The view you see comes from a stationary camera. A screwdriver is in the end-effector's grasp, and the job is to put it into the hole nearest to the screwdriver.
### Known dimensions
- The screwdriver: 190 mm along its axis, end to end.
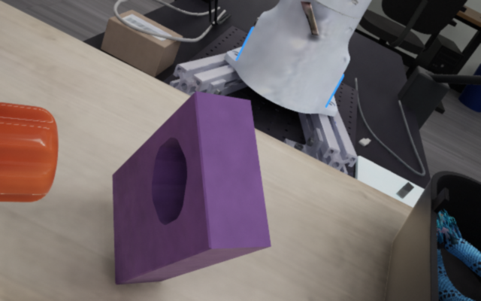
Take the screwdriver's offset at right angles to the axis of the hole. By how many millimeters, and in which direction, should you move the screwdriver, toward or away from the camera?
6 mm away from the camera
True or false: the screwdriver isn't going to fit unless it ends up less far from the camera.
False
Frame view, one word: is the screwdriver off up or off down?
up
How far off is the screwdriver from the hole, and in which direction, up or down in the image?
6 mm up
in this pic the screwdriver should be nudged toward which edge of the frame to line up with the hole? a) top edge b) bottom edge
b
